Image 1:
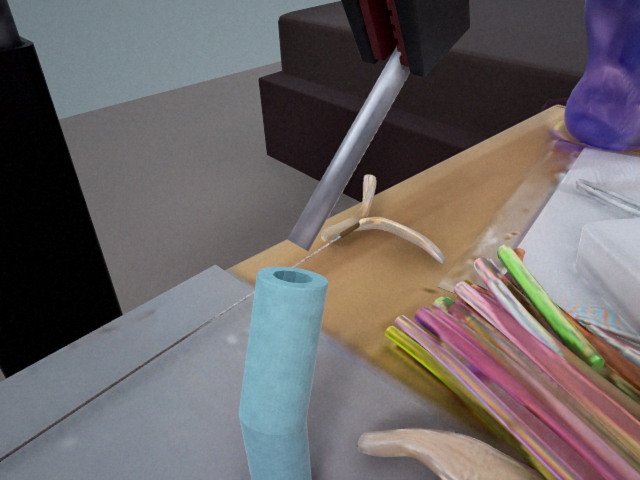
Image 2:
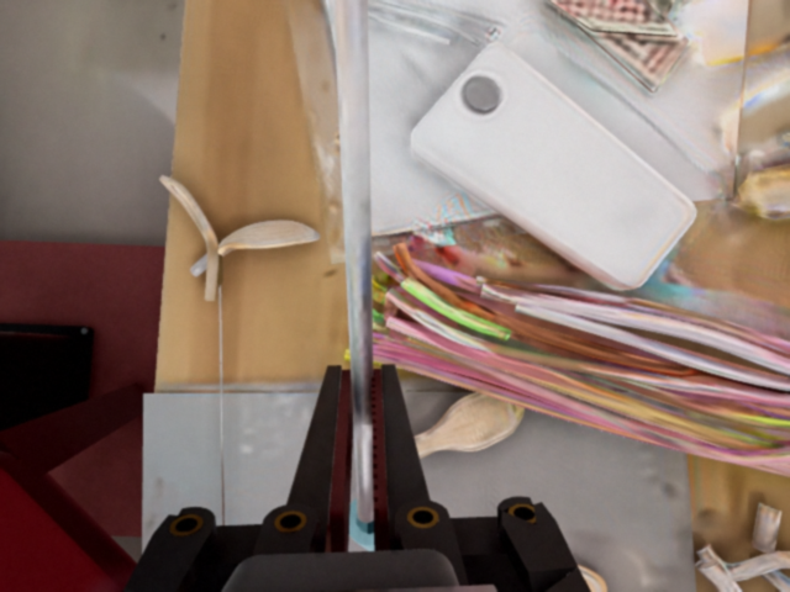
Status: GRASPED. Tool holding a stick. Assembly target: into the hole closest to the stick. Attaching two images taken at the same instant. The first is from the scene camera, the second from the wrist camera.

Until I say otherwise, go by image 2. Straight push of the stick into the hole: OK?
No. Tilt the stick's tail end 8° left and 22° down in the image, pivoting on its leading end. Then guide it straight in.
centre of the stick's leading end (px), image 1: (297, 245)
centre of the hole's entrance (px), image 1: (293, 276)
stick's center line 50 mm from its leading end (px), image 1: (385, 90)
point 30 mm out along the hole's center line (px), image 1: (308, 171)
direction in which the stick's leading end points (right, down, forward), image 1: [-0.49, 0.87, -0.01]
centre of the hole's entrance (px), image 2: (370, 518)
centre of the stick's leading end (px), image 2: (366, 515)
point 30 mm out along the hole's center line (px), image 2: (355, 504)
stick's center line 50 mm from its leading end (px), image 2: (363, 432)
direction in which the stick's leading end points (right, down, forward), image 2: [-0.01, 0.78, 0.63]
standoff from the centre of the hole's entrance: 9.1 mm
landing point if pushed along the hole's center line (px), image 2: (370, 519)
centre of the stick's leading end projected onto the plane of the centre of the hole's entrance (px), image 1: (293, 276)
